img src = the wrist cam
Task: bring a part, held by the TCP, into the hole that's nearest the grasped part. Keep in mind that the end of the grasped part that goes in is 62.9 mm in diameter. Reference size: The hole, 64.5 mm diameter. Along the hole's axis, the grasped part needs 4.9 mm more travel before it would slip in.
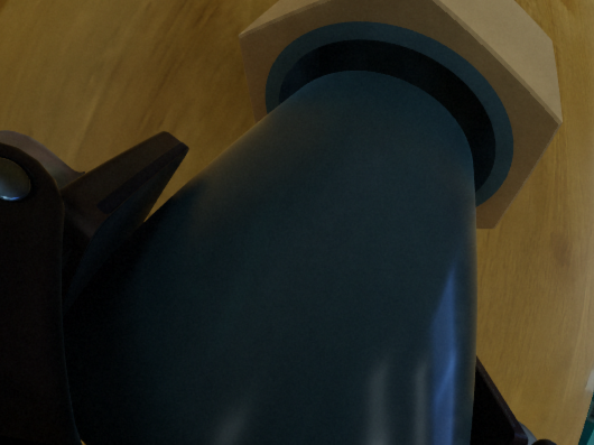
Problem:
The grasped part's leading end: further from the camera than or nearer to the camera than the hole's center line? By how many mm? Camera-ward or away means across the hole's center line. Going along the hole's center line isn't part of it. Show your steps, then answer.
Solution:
Leading end at (373,156), hole at (380,141)
Gap along the axis ≈ 4.9 mm
Pushed straight in, it lands at (379,144)
Its miss has a component of 3.3 px further from the camera
Scale that way ≈ 2.35 px/mm
Offset = 3.3 / 2.35 = 1.4 mm
=> 1.4 mm further
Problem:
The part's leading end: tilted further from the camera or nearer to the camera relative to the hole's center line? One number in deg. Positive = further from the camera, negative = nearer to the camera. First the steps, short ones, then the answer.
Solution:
If it were straight, the part would be seen about 50° from end-on
It's seen about 44° from end-on
Its rear end leans 50 - 44 = 6° nearer to the camera, so its leading end points further from the camera
=> 6
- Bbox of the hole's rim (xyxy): [279, 39, 495, 211]
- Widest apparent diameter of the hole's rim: 226 px
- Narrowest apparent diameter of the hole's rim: 157 px
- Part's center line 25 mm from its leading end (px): (343,224)
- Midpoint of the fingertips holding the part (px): (304,264)
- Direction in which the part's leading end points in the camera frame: [0.33, -0.67, 0.66]
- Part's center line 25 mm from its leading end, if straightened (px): (341,230)
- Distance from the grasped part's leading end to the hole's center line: 1.4 mm
